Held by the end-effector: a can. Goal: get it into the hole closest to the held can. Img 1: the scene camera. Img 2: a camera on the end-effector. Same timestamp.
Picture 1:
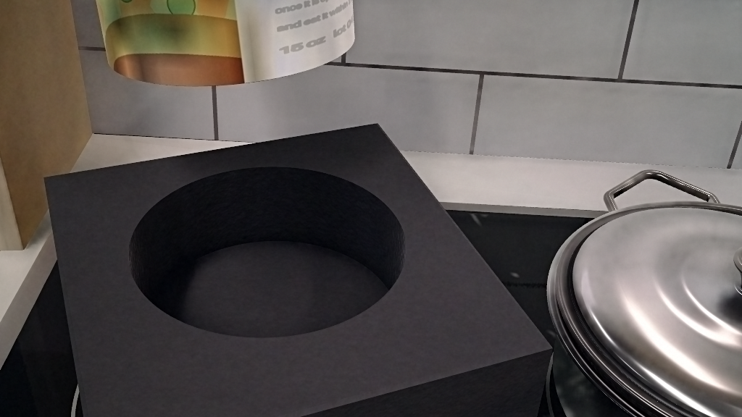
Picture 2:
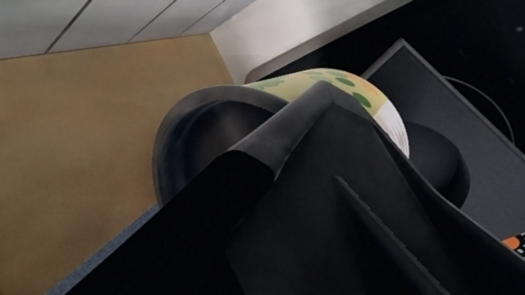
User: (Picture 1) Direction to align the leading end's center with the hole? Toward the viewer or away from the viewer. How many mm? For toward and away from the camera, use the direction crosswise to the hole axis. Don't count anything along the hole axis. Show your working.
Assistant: Picture 1: leading end at (233, 45), hole at (269, 241)
Picture 2: leading end at (320, 149), hole at (389, 182)
Let g be the gap along the axis, d the offset away from picture 1's camera, and s the offset to the right in picture 1
s ≈ -6.9 mm
In picture 1 it looks 51.1 mm out along the axis: 0.79 g + 0.61 d + 0.01 s = 51.1
In picture 2 it looks -11.5 mm out along the axis: 0.52 g - 0.76 d - 0.39 s = -11.5
Solving: g = 32.9 mm, d = 41.2 mm
Answer: 41.2 mm toward

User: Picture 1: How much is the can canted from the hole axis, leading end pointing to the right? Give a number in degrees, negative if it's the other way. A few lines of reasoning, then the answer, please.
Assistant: Leading end at (233, 45)
10 mm back along its center line: (228, 7)
If it were straight, that would be at (231, 9)
The difference has a component of 2.9 px to the left
At about 3.99 px/mm, that's 2.9 / 3.99 = 0.7 mm
Its tail end leans asin(0.7 / 10) = 4° that way, so its leading end points to the right
Answer: 4

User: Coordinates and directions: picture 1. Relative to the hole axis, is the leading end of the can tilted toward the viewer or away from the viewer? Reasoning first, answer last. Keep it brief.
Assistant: If it were straight, the can would be seen about 65° from end-on
It's seen about 74° from end-on
Its tail end leans 74 - 65 = 9° away from the viewer, so its leading end points toward the viewer
Answer: toward
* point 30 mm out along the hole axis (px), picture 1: (266, 135)
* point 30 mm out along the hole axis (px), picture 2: (388, 219)
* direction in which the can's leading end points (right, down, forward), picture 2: [0.53, -0.32, 0.79]
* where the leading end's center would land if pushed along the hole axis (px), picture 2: (334, 121)
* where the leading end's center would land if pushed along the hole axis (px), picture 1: (238, 152)
